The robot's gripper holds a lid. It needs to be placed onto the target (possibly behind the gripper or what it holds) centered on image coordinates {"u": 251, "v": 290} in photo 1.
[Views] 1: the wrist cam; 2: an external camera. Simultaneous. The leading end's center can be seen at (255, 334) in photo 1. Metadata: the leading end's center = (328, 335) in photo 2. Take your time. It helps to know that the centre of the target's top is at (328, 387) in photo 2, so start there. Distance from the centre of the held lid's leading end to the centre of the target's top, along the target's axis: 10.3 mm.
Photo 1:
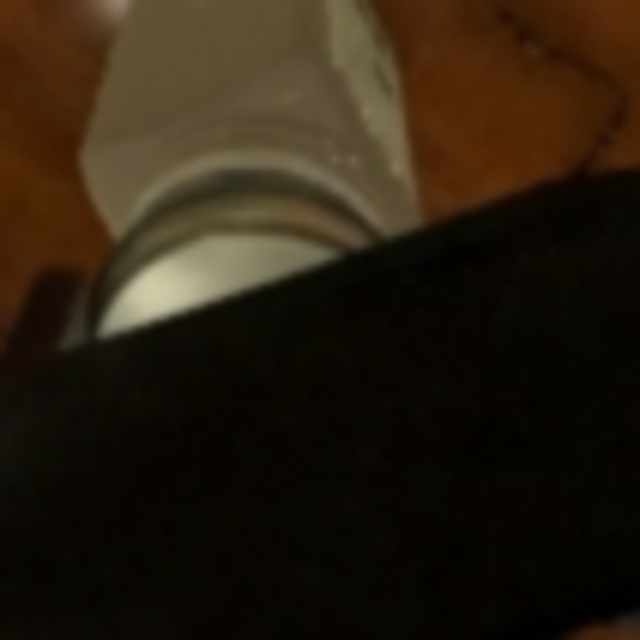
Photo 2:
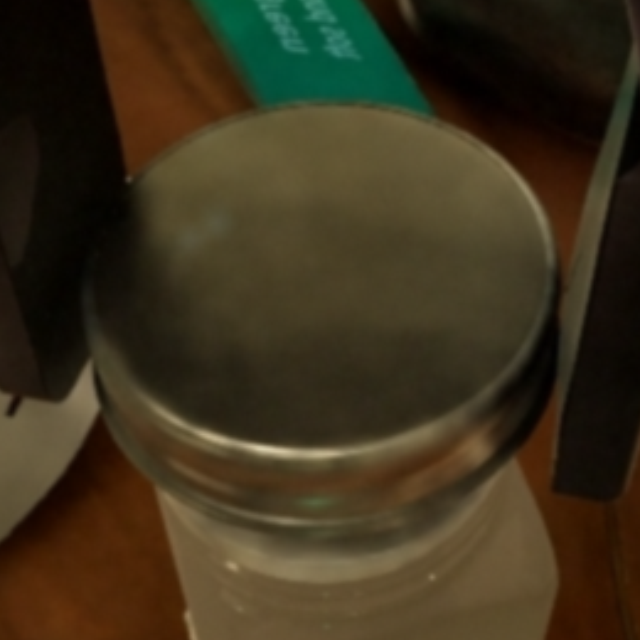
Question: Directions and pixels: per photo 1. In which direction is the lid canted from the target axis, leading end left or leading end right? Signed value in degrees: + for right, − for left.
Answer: 1

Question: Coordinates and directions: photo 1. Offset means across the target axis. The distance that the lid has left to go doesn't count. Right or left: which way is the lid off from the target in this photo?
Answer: It's off to the right.

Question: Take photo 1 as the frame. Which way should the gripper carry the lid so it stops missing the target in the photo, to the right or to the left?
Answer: It should carry it to the left.

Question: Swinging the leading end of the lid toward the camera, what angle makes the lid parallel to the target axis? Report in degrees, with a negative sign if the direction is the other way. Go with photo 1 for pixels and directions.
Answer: 4

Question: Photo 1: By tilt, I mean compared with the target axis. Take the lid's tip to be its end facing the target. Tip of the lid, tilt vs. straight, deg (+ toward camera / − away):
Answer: -4°
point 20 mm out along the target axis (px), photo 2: (315, 271)
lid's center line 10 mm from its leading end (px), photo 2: (321, 266)
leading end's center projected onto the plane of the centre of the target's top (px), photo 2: (334, 391)
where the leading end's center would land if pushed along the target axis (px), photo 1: (256, 292)

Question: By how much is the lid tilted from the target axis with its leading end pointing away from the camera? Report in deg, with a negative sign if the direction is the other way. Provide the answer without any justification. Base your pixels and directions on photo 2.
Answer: -4

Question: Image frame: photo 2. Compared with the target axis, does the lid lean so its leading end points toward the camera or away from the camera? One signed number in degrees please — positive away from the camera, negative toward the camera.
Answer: -4
